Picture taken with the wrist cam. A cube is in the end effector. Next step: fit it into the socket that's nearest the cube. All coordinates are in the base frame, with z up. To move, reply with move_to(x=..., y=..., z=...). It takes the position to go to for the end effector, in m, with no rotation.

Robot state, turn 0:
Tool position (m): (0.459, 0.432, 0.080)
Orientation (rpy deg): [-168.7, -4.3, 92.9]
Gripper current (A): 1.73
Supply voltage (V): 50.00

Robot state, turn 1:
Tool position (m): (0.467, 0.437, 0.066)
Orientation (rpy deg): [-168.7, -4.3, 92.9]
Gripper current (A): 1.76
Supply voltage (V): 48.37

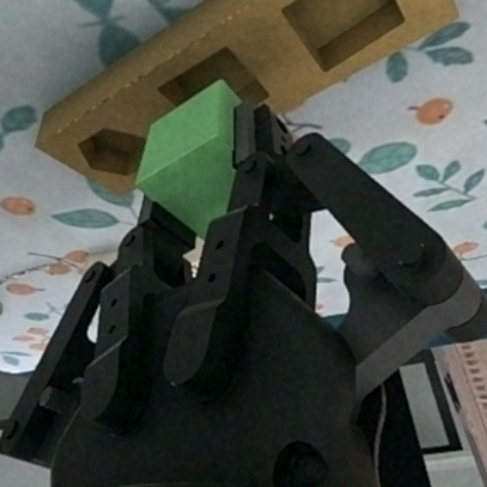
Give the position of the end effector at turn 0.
(0.459, 0.432, 0.080)
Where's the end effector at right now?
(0.467, 0.437, 0.066)
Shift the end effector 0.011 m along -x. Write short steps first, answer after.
Now at (0.467, 0.437, 0.066)
Move by (-0.011, 0.000, 0.000)
x: 0.467 - 0.011 = 0.456
y: 0.437 + 0.000 = 0.437
z: 0.066 + 0.000 = 0.066
Answer: move_to(x=0.456, y=0.437, z=0.066)
